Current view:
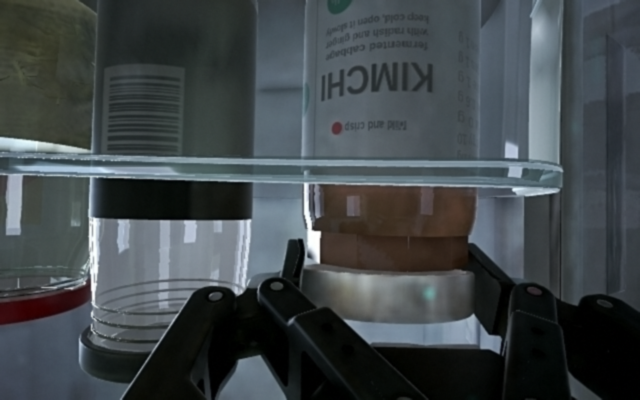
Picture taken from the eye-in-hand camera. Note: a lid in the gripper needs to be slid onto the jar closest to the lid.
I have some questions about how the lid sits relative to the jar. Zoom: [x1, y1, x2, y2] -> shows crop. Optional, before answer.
[220, 110, 490, 380]
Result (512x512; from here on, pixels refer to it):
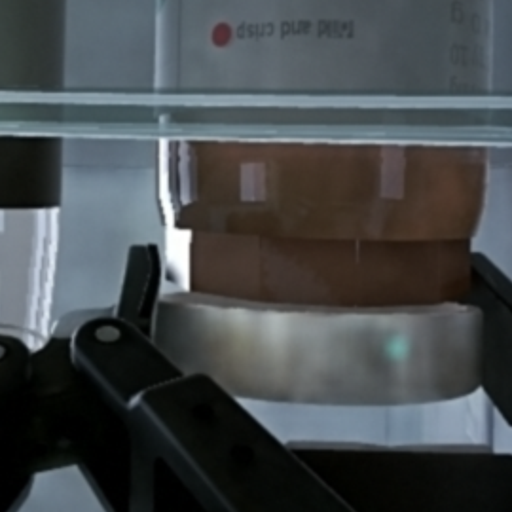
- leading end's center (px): (307, 299)
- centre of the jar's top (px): (311, 281)
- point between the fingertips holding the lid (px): (297, 272)
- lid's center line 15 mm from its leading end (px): (306, 366)
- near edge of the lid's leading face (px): (305, 313)
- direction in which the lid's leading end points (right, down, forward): [0.03, -0.99, 0.12]
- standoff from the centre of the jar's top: 4 mm
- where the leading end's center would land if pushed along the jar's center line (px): (307, 281)
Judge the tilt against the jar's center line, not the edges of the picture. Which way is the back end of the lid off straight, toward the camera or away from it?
Toward the camera, by 5°.
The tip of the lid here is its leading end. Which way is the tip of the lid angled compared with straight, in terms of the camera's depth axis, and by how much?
Away from the camera, 5°
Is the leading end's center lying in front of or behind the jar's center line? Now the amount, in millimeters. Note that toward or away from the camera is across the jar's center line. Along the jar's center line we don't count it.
Can't tell exactly from this view: somewhere between 11 mm in front and 3 mm behind. A closer look or another angle would help.
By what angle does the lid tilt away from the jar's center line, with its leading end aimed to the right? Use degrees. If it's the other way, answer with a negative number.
-1
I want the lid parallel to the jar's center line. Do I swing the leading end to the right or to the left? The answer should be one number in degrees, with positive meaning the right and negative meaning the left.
1
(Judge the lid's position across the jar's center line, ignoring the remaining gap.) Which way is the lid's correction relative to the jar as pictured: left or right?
Right
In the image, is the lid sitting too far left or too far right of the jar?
Left
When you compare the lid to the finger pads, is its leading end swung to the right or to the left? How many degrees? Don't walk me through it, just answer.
0 deg
